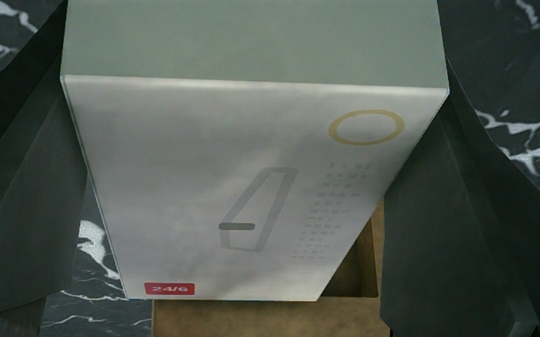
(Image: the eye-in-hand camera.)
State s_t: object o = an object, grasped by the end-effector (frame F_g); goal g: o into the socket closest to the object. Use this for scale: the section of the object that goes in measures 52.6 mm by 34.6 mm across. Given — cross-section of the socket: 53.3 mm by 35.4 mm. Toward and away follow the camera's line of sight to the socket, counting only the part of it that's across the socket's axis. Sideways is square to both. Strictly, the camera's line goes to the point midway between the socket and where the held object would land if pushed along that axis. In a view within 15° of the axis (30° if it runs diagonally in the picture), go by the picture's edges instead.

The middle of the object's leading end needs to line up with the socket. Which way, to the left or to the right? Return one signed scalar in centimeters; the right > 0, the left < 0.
1.6
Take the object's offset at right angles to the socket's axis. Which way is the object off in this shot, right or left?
It's off to the left.
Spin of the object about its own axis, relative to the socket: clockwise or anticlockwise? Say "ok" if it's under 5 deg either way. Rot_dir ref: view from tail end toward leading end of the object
ok
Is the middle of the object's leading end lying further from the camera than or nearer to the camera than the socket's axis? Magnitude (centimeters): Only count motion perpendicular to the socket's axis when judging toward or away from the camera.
nearer, 1.0 cm
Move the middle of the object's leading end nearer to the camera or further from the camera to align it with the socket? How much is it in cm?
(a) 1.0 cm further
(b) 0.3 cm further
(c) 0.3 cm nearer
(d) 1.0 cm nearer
a
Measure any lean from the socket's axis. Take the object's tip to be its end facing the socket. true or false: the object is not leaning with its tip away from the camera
false
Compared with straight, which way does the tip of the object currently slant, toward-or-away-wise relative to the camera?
Away from the camera
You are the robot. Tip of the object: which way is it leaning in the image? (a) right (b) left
a
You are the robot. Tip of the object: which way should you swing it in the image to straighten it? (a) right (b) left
b
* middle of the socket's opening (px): (284, 236)
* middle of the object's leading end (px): (222, 240)
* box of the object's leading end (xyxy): [124, 182, 317, 301]
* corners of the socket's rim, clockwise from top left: (194, 177), (368, 185), (378, 297), (192, 293)
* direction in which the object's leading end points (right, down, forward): [-0.08, 0.40, 0.91]
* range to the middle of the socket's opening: 21.0 cm
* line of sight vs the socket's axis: 23.2 deg
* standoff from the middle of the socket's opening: 0.3 cm
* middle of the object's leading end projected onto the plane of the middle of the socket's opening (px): (221, 244)
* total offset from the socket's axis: 1.9 cm
